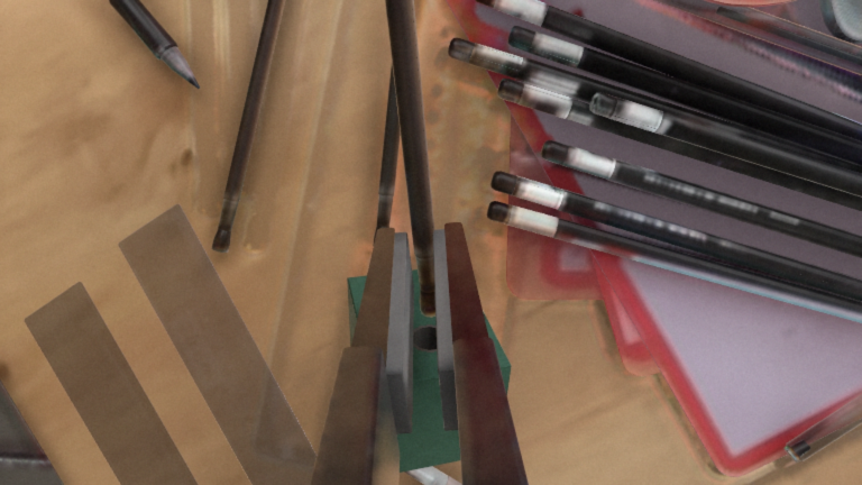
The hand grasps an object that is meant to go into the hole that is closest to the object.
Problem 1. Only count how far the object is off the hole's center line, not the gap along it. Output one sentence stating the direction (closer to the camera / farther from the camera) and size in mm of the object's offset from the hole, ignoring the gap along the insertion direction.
The object is 1.6 mm farther from the camera.
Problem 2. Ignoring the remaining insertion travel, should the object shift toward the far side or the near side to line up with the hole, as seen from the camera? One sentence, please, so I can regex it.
It should shift toward the near side.
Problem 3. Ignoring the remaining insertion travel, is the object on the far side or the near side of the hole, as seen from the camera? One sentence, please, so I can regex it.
It is on the far side.
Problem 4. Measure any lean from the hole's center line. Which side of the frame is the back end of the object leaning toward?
Left
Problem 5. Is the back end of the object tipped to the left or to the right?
left
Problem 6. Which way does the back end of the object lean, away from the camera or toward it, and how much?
Toward the camera, 2 degrees.
